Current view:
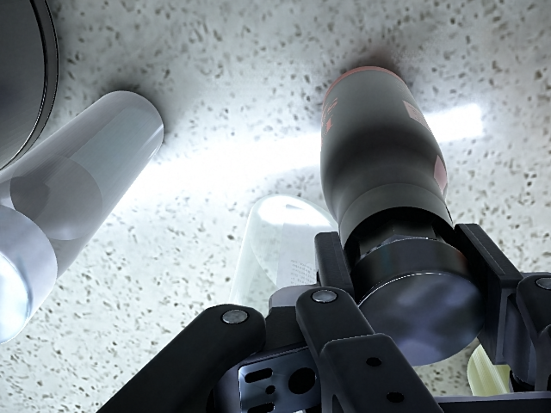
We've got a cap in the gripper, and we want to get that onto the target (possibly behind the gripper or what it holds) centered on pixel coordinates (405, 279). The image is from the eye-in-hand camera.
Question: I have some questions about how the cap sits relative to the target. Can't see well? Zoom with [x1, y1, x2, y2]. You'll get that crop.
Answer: [310, 190, 500, 380]
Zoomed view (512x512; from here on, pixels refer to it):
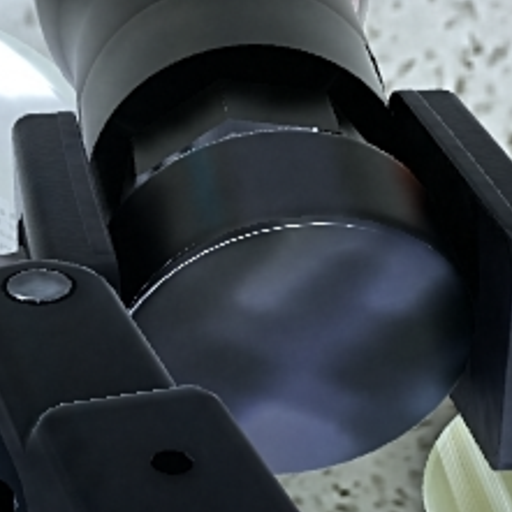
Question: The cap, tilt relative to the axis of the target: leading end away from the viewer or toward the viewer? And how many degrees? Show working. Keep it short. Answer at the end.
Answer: If it were straight, the cap would be seen about 33° from end-on
It's seen about 44° from end-on
Its rear end leans 44 - 33 = 11° away from the viewer, so its leading end points toward the viewer
Answer: 11° toward
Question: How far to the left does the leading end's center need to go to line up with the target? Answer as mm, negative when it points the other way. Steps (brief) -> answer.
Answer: Leading end at (264, 260), target at (258, 240)
Gap along the axis ≈ 3.9 mm
Pushed straight on, it lands at (258, 238)
Its miss has a component of 1.0 px to the right
Scale that way ≈ 10.57 px/mm
Offset = 1.0 / 10.57 = 0.1 mm
Answer: 0.1
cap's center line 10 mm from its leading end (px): (286, 336)
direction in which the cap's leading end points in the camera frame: [-0.02, -0.57, 0.82]
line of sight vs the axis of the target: 32°
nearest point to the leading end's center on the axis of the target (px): (263, 262)
